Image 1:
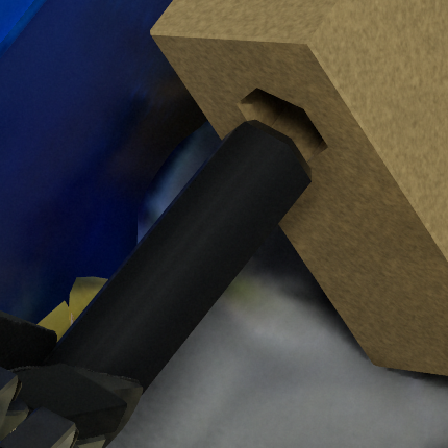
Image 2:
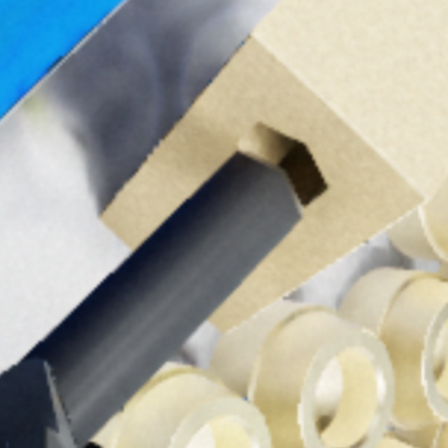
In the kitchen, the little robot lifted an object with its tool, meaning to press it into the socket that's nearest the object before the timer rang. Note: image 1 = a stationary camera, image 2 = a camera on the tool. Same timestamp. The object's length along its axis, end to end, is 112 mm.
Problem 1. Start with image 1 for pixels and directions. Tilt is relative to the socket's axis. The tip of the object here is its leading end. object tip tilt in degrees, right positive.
3
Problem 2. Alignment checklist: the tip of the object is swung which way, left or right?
right
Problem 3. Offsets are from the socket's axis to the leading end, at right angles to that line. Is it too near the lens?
No
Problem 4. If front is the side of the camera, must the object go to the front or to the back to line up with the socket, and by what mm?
To the front, 0.7 mm.
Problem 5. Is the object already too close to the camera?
No
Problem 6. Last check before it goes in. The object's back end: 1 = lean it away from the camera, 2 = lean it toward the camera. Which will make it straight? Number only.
2
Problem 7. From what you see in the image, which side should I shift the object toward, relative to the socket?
The left
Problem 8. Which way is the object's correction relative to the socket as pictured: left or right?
Left
